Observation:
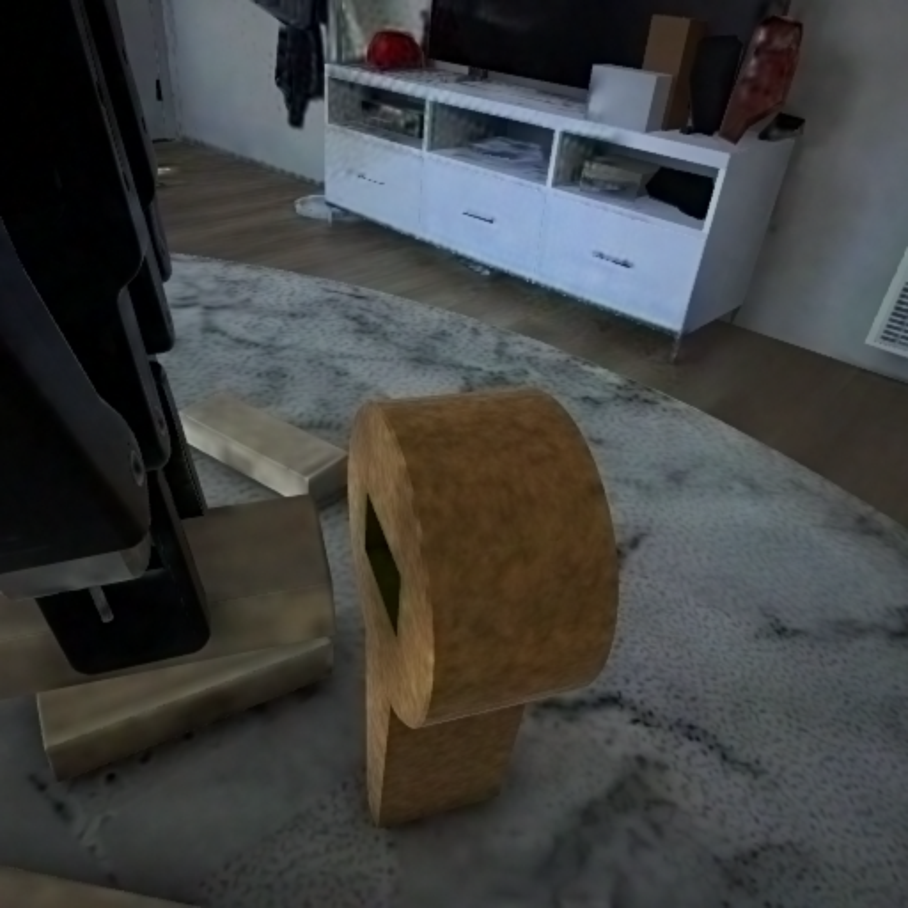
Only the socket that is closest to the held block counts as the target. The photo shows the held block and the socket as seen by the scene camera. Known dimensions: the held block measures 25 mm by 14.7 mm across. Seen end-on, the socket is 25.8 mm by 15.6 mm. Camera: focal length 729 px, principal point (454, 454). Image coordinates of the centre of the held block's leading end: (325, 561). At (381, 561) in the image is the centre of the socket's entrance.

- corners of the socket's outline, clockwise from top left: (366, 490), (400, 577), (396, 638), (364, 548)
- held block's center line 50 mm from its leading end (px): (39, 609)
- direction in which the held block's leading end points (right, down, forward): [0.96, -0.14, 0.24]
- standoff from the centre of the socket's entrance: 10.3 mm
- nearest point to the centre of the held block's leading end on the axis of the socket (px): (328, 570)
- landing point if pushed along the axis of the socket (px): (377, 552)
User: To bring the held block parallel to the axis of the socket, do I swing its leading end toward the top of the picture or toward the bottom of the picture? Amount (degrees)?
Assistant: down, 1°
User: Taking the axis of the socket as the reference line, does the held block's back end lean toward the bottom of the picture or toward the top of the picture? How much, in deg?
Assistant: down, 1°
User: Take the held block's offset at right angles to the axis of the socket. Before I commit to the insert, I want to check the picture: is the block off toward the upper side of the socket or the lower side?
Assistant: It's off toward the upper side in the picture.
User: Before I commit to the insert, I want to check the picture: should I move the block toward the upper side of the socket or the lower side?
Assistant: Move it toward the lower side in the picture.
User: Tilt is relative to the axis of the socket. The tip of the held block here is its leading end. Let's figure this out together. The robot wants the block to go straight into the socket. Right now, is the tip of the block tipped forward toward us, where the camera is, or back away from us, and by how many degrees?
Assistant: Forward toward us, 5 degrees.
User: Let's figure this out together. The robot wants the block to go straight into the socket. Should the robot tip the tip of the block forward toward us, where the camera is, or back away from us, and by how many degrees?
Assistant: Back away from us, 5 degrees.
